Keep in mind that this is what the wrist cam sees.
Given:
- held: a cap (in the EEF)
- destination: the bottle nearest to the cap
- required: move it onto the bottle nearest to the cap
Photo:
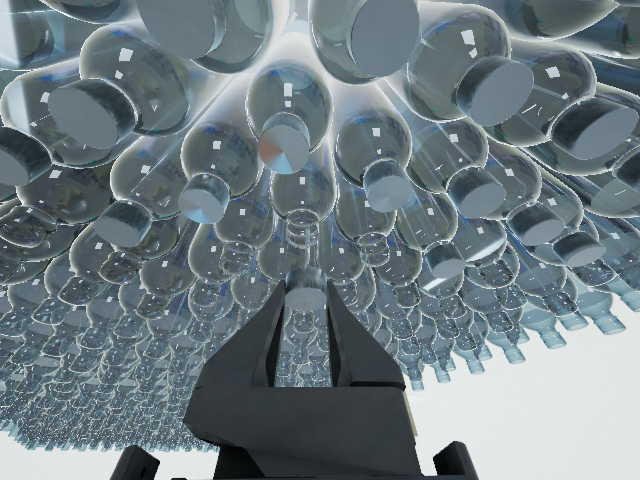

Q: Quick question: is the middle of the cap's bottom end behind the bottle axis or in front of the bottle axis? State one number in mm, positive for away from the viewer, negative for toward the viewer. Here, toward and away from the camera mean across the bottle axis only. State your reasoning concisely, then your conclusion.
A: Leading end at x=306, y=278, bottle at x=302, y=237
Gap along the axis ≈ 31.3 mm
Pushed straight on, it lands at x=306, y=245
Its miss has a component of 8.1 px away from the viewer
Scale that way ≈ 0.91 px/mm
Offset = 8.1 / 0.91 = 8.9 mm
Final answer: +8.9
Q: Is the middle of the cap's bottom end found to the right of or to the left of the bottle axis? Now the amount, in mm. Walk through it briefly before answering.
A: Leading end at x=306, y=278, bottle at x=302, y=237
Gap along the axis ≈ 31.3 mm
Pushed straight on, it lands at x=306, y=245
Its miss has a component of 4.8 px to the right
Scale that way ≈ 1.31 px/mm
Offset = 4.8 / 1.31 = 3.7 mm
Final answer: 3.7 mm right
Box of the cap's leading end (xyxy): [286, 265, 326, 290]
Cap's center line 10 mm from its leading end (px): x=306, y=291
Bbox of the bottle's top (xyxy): [285, 225, 318, 248]
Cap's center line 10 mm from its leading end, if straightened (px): x=306, y=291
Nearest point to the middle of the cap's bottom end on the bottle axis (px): x=301, y=270
